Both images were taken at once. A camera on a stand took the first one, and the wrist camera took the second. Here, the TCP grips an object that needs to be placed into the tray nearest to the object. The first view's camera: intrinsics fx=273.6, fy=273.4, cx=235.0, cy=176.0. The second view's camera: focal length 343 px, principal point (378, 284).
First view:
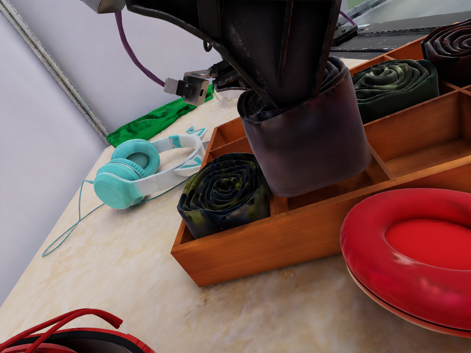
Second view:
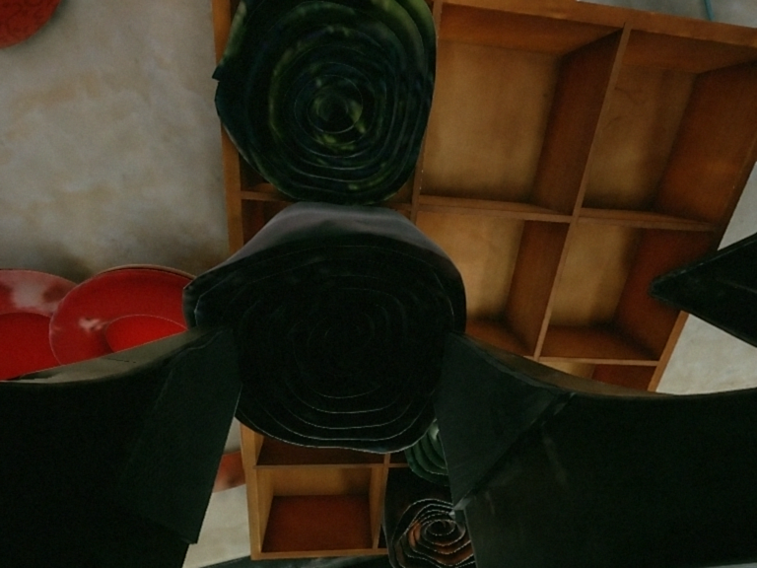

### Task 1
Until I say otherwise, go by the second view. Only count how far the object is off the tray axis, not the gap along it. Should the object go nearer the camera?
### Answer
No

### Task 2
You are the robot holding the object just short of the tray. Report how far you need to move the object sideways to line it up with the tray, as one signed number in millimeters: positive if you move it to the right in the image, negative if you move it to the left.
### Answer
-7.9 mm
